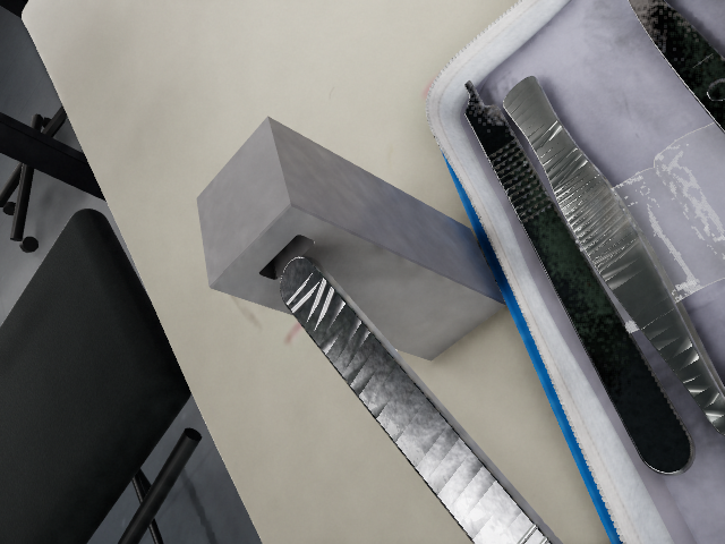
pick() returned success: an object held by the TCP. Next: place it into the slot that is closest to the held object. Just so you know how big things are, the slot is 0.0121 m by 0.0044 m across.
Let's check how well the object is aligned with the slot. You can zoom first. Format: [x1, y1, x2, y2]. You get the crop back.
[160, 190, 440, 470]
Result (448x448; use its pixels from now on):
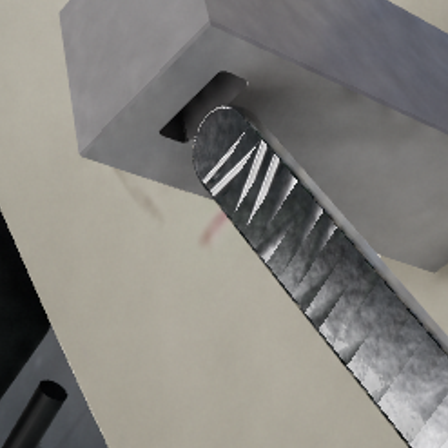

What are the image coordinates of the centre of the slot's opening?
(203, 108)

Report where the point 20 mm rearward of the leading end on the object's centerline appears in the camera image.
(298, 234)

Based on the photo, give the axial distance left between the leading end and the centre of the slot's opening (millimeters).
2.2

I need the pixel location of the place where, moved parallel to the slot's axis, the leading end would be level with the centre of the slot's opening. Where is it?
(202, 109)

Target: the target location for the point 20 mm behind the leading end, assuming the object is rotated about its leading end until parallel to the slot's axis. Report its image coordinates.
(241, 270)

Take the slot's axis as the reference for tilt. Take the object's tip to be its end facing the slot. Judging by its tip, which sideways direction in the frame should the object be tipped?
Right

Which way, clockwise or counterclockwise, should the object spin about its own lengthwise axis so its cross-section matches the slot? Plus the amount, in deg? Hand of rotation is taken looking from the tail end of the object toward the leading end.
2.2° clockwise

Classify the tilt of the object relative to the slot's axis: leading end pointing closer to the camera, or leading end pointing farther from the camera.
farther

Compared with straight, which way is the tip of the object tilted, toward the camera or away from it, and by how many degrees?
Away from the camera, 6.7°
